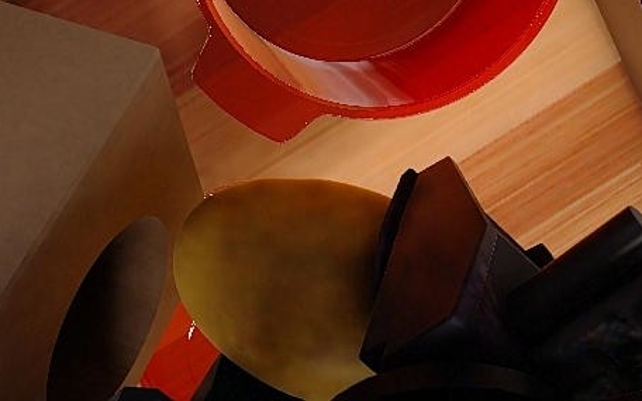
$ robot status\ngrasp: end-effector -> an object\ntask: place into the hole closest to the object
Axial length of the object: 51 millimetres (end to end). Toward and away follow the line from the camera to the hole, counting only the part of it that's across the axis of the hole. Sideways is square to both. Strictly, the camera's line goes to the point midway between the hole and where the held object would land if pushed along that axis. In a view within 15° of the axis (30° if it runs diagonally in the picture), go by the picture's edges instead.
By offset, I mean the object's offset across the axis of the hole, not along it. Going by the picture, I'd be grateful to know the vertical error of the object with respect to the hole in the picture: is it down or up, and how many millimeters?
Up, 16.0 mm

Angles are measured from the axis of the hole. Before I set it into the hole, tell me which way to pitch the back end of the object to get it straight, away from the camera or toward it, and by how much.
Toward the camera by 5°
